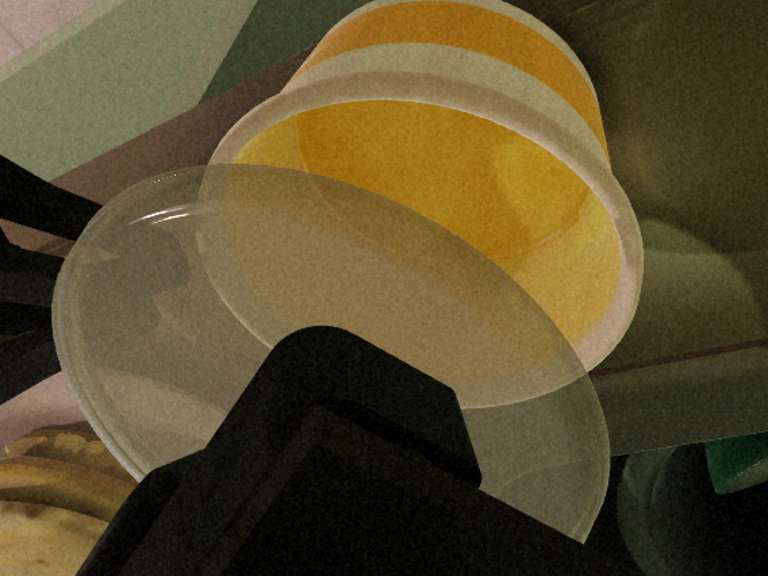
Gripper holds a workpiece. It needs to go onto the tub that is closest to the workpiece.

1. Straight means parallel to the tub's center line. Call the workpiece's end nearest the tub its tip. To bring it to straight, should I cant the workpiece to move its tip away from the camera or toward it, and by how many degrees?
Tip toward the camera, 4°
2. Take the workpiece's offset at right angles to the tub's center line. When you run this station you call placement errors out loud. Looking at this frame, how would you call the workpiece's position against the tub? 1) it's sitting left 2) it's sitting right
1
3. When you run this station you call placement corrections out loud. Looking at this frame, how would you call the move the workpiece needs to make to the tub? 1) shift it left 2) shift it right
2
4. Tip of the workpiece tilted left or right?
Right
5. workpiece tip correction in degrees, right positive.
-10
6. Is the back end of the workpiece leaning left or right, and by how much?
Left, 10°
